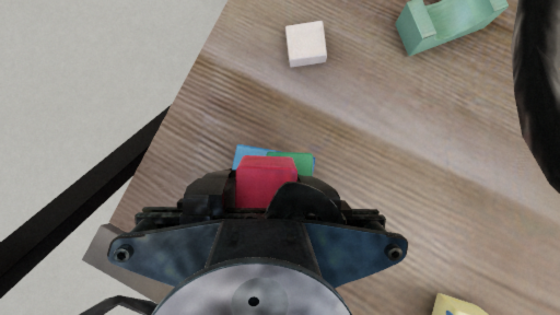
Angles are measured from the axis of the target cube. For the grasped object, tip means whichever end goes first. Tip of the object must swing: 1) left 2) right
2

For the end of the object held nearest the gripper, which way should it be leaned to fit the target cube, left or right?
left

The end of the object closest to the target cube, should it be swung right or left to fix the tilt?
It should be swung right.

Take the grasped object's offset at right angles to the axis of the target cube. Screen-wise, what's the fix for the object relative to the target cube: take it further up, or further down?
Take it further up on the screen.

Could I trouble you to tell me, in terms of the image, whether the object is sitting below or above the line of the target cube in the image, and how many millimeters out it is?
Below, 3 mm

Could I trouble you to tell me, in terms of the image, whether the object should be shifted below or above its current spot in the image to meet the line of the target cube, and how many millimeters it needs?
Above, 3 mm

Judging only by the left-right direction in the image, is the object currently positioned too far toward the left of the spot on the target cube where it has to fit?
Yes

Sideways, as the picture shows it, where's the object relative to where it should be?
Too far left

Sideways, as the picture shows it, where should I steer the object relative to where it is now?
Further right

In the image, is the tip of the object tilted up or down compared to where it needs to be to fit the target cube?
up
